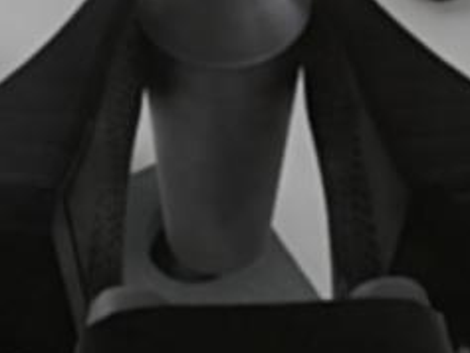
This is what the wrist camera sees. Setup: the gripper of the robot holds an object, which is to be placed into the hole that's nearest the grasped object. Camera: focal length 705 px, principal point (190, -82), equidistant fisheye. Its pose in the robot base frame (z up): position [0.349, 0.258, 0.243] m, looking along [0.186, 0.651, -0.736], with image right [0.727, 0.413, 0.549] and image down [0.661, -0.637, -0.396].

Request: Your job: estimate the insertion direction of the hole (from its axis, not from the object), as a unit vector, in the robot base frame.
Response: [0.62, 0.00, -0.78]
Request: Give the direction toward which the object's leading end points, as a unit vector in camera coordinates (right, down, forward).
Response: [0.02, 0.73, 0.68]
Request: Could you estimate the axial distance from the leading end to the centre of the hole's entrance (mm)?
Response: 13.9 mm
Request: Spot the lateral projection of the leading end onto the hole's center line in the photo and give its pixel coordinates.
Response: (193, 220)
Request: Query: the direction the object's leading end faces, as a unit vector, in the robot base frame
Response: [0.63, -0.01, -0.78]
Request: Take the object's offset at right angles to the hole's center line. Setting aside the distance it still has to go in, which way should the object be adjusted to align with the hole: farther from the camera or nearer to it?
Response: Farther
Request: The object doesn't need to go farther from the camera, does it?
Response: Yes, it does.
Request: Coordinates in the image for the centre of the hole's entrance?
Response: (194, 237)
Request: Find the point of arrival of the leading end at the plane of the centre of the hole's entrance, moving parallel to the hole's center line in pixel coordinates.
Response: (217, 245)
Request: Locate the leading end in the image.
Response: (217, 228)
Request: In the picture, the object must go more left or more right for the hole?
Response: More left
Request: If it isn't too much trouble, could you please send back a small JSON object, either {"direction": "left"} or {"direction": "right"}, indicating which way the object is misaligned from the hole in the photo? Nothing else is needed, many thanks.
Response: {"direction": "right"}
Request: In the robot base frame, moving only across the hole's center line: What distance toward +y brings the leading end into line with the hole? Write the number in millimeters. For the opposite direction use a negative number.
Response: -0.3
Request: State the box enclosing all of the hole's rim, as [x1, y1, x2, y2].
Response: [144, 193, 244, 283]
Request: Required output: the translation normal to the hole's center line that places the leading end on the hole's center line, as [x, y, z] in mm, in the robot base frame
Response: [-5.6, -0.3, -4.4]
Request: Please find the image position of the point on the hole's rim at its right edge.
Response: (244, 236)
